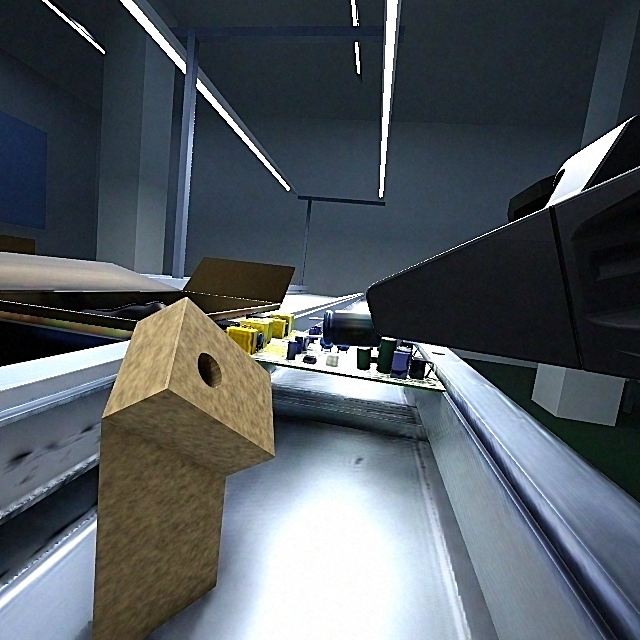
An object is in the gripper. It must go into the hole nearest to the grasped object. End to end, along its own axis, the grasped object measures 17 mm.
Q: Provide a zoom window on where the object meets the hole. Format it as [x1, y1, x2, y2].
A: [70, 210, 370, 510]
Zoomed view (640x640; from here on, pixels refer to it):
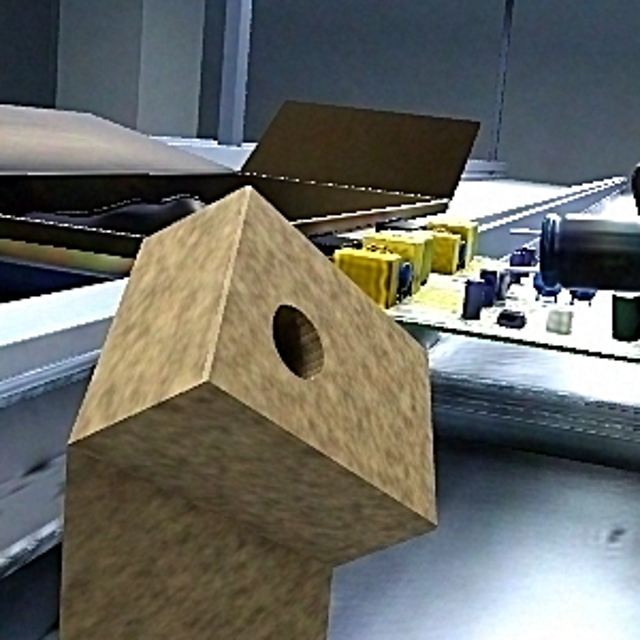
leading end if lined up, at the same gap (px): [513, 243]
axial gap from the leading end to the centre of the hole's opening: 30.8 mm
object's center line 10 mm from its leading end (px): [596, 253]
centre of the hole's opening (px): [298, 341]
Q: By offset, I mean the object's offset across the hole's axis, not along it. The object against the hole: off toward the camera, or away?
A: toward the camera
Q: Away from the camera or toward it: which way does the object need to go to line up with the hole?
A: away
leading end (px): [507, 250]
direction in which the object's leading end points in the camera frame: [-0.99, -0.03, 0.14]
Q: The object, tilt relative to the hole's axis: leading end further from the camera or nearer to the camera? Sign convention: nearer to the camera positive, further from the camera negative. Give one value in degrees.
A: 3
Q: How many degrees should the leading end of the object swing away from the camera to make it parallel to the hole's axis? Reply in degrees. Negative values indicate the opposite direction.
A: 3
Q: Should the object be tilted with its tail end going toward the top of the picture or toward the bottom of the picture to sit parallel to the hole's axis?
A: up
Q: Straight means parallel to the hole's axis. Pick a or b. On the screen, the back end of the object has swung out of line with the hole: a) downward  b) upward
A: a
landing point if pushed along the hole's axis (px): [283, 352]
